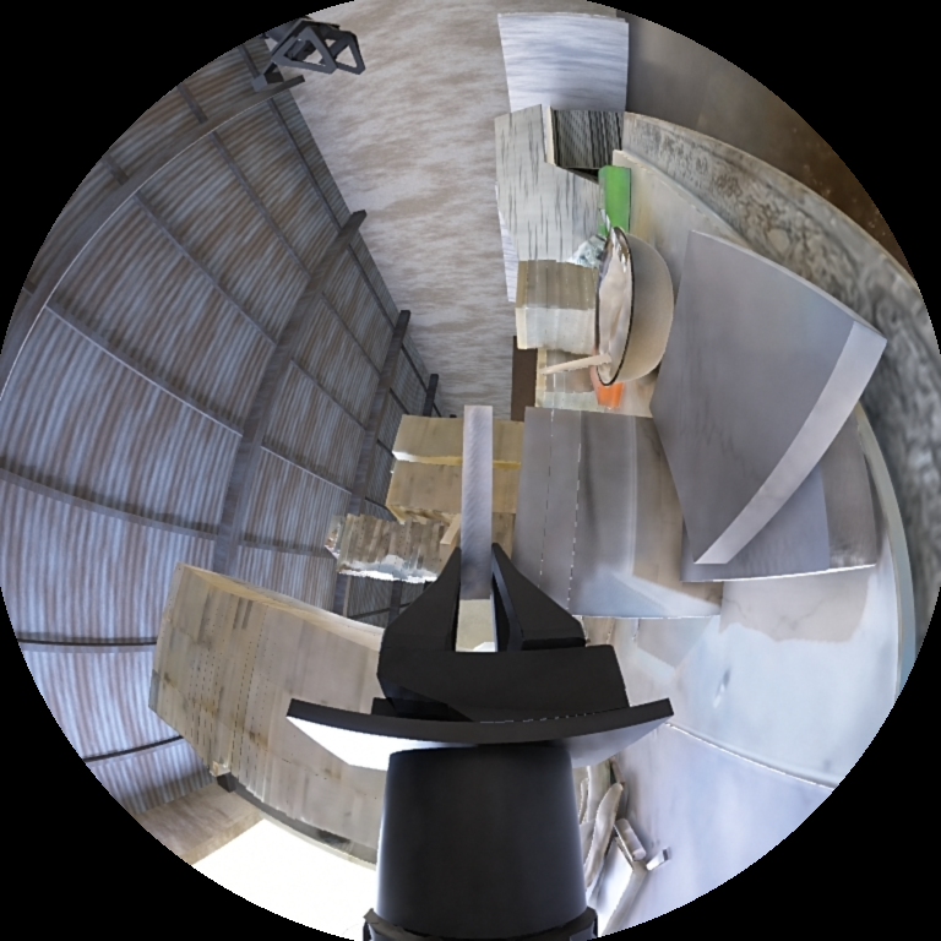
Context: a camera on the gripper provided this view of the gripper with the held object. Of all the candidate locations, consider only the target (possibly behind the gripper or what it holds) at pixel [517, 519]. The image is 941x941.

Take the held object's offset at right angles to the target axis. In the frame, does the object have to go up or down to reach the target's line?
It has to go down in the frame.

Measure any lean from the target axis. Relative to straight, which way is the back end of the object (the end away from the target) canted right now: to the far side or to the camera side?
Camera side

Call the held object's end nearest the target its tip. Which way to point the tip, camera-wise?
Toward the camera.

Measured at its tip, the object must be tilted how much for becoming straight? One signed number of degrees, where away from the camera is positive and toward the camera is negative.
-11°

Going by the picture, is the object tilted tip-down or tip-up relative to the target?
tip-up

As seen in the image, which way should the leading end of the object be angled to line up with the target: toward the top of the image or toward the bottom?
bottom

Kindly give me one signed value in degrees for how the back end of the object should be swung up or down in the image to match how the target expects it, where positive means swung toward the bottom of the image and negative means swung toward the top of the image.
-5°
